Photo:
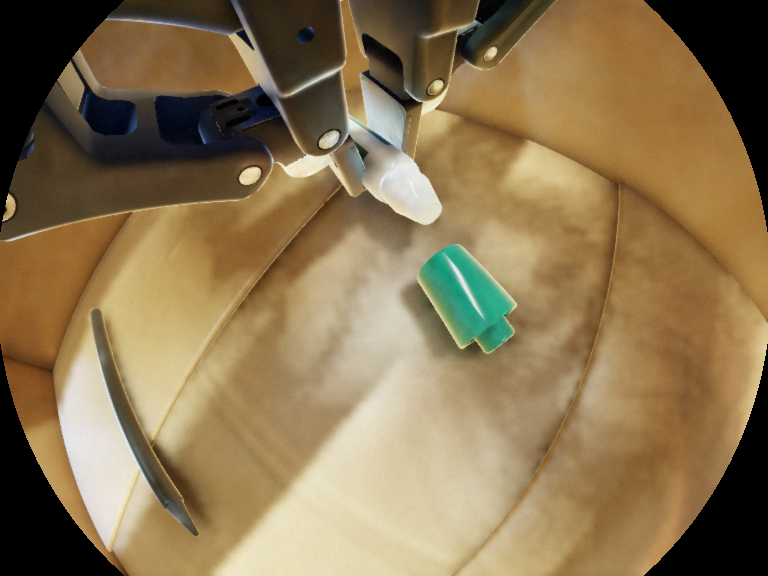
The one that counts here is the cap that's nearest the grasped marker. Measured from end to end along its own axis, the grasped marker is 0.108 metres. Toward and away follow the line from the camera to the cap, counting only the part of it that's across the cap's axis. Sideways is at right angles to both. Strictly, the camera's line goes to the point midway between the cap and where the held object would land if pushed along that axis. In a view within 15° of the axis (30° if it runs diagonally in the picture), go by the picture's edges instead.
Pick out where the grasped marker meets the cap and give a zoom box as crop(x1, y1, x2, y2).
crop(310, 130, 540, 360)
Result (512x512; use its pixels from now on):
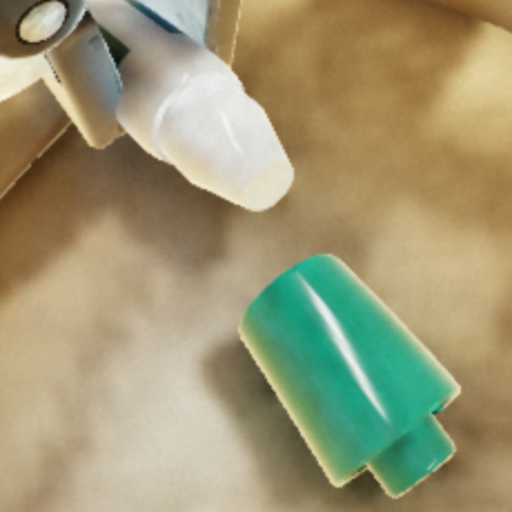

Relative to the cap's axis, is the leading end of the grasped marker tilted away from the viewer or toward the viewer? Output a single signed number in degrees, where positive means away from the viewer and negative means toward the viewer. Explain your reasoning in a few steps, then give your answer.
Leading end at (269,186)
30 mm back along its center line: (155,79)
If it were straight, that would be at (150,66)
The difference has a component of 12.0 px away from the viewer
At about 4.34 px/mm, that's 12.0 / 4.34 = 2.8 mm
Its rear end leans asin(2.8 / 30) = 5° that way, so its leading end points toward the viewer
=> -5

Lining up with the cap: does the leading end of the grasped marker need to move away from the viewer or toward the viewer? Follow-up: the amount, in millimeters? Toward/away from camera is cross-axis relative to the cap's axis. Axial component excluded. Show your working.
Leading end at (269,186), cap at (289,297)
Gap along the axis ≈ 11.5 mm
Pushed straight in, it lands at (326,249)
Its miss has a component of 12.2 px toward the viewer
Scale that way ≈ 2.73 px/mm
Offset = 12.2 / 2.73 = 4.5 mm
=> Away, 4.5 mm

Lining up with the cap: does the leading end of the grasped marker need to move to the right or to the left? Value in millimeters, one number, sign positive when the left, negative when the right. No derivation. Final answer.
7.4

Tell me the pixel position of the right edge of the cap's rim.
(332,260)

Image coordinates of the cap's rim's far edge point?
(302,308)

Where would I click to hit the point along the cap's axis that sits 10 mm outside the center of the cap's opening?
(244,242)

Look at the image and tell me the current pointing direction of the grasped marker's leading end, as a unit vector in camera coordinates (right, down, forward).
[0.50, 0.73, -0.47]
